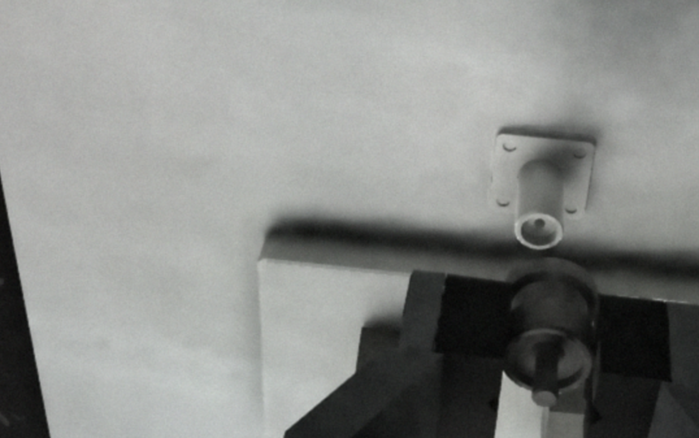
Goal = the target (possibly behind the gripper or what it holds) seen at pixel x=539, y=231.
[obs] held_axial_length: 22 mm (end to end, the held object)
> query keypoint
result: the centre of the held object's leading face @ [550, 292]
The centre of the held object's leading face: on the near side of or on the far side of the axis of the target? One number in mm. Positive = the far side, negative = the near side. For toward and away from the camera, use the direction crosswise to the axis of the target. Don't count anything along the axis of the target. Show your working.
Leading end at [550, 292], target at [539, 231]
Gap along the axis ≈ 17.8 mm
Pushed straight on, it lands at [551, 219]
Its miss has a component of 12.2 px to the near side
Scale that way ≈ 4.66 px/mm
Offset = 12.2 / 4.66 = 2.6 mm
Answer: -2.6

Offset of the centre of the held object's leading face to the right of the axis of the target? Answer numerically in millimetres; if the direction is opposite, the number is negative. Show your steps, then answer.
Leading end at [550, 292], target at [539, 231]
Gap along the axis ≈ 17.8 mm
Pushed straight on, it lands at [551, 219]
Its miss has a component of 12.3 px right
Scale that way ≈ 5.98 px/mm
Offset = 12.3 / 5.98 = 2.1 mm
Answer: 2.1

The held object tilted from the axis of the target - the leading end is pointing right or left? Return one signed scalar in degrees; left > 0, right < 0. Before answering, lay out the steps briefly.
Leading end at [550, 292]
20 mm back along its center line: [545, 388]
If it were straight, that would be at [548, 390]
The difference has a component of 3.0 px left
At about 7.19 px/mm, that's 3.0 / 7.19 = 0.4 mm
Its back end leans asin(0.4 / 20) = 1° that way, so its leading end points right
Answer: -1
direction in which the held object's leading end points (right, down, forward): [0.09, -0.54, 0.84]
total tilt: 1 deg
